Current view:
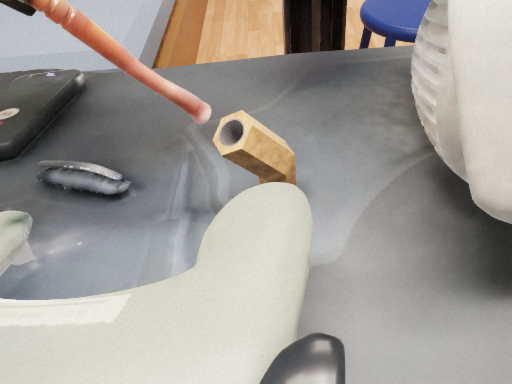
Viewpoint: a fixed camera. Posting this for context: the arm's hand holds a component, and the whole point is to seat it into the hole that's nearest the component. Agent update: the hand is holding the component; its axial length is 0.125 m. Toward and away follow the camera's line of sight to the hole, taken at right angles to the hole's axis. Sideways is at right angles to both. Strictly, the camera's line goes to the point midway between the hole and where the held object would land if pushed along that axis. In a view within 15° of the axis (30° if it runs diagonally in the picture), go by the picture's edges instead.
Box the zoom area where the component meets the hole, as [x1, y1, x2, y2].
[120, 50, 280, 210]
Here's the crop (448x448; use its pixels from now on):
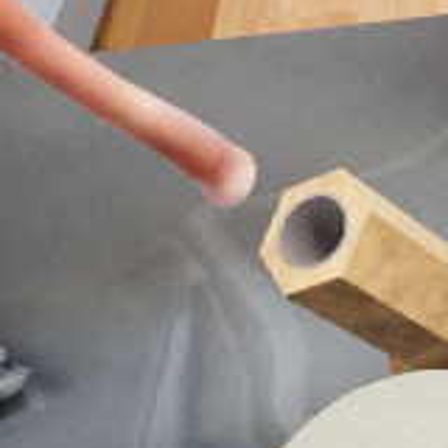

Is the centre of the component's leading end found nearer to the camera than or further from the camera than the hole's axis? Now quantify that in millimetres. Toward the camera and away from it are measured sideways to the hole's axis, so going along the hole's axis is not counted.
0 mm

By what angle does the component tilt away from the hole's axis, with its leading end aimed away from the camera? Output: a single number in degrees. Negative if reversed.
-7

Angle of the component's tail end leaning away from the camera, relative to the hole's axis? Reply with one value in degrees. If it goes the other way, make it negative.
7

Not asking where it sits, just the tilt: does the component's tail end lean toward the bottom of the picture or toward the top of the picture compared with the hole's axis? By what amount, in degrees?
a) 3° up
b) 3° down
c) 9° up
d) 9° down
a

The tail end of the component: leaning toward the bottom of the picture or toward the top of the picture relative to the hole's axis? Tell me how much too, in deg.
up, 3°

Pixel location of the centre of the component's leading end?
[237, 184]

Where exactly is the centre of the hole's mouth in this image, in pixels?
[312, 231]

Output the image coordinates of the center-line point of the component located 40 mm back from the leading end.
[40, 43]

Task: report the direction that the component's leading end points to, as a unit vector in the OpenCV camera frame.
[0.62, 0.39, 0.68]

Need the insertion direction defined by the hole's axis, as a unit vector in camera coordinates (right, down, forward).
[0.58, 0.29, 0.76]

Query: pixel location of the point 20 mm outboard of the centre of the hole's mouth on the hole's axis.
[236, 184]

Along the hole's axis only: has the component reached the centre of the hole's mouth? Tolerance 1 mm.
no

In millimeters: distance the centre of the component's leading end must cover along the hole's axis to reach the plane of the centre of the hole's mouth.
20 mm

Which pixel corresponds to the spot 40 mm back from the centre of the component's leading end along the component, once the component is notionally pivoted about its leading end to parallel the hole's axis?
[47, 64]

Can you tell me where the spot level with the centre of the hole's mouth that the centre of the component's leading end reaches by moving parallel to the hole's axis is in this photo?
[311, 231]
